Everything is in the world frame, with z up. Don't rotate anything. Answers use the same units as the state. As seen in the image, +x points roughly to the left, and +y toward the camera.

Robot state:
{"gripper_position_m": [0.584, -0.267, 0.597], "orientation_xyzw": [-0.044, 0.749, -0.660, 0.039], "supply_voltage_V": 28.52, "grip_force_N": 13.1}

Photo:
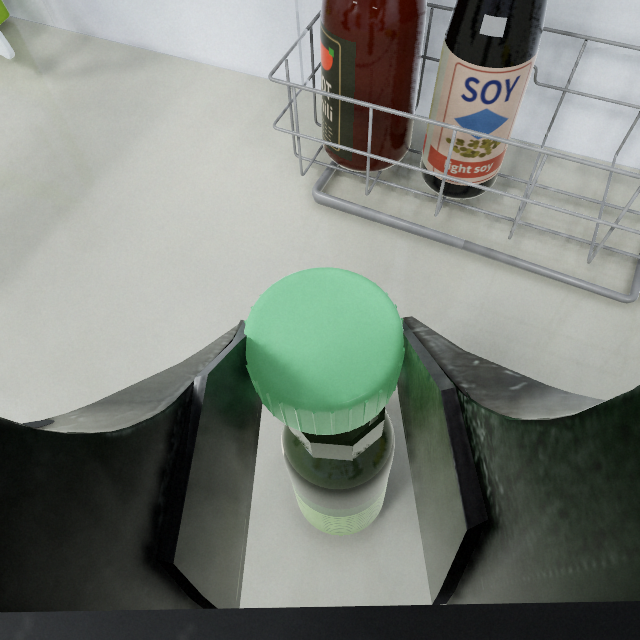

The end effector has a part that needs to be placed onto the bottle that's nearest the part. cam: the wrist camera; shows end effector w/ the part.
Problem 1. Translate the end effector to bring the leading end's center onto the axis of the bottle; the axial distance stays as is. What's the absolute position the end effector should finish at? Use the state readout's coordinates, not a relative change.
[0.582, -0.269, 0.597]
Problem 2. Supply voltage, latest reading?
28.52 V
